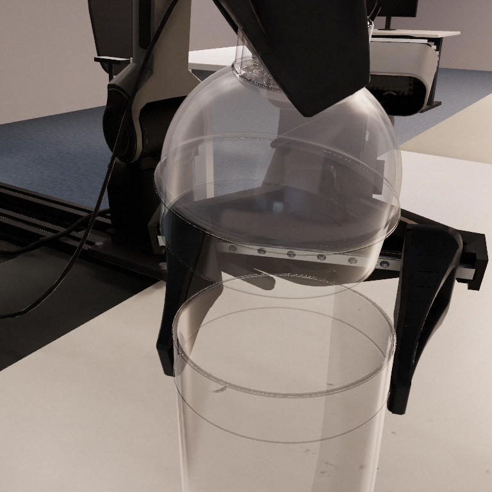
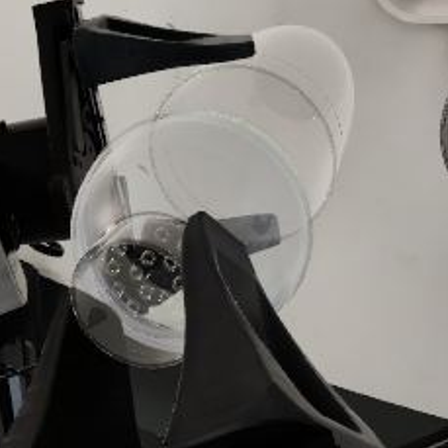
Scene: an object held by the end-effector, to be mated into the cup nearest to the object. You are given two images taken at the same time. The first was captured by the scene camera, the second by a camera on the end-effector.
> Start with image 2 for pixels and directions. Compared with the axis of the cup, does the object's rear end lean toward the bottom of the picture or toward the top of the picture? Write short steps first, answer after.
Leading end at (204, 214)
50 mm back along its center line: (165, 267)
If it were straight, that would be at (152, 287)
The difference has a component of 21.7 px toward the top of the picture
At about 2.59 px/mm, that's 21.7 / 2.59 = 8.4 mm
Its rear end leans asin(8.4 / 50) = 10° that way, so its leading end points toward the bottom of the picture
Answer: Up
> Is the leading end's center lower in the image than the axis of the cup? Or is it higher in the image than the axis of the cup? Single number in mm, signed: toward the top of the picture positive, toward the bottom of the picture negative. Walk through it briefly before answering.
Leading end at (204, 214), cup at (238, 160)
Gap along the axis ≈ 37.1 mm
Pushed straight in, it lands at (231, 175)
Its miss has a component of 15.9 px toward the bottom of the picture
Scale that way ≈ 2.06 px/mm
Offset = 15.9 / 2.06 = 7.7 mm
Answer: -7.7
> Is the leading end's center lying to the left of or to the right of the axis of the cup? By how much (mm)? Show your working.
Leading end at (204, 214), cup at (238, 160)
Gap along the axis ≈ 37.1 mm
Pushed straight in, it lands at (231, 175)
Its miss has a component of 7.0 px to the left
Scale that way ≈ 2.2 px/mm
Offset = 7.0 / 2.2 = 3.2 mm
Answer: 3.2 mm left
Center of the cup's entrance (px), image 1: (282, 323)
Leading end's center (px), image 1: (269, 229)
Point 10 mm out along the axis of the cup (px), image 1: (283, 301)
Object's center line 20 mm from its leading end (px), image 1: (278, 181)
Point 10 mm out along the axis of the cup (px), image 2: (232, 169)
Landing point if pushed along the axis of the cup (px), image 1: (267, 315)
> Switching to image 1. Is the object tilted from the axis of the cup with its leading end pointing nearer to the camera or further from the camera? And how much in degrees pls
8° further
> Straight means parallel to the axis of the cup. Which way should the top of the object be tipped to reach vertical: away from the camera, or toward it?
away
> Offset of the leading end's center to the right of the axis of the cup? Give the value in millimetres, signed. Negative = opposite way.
-6.1
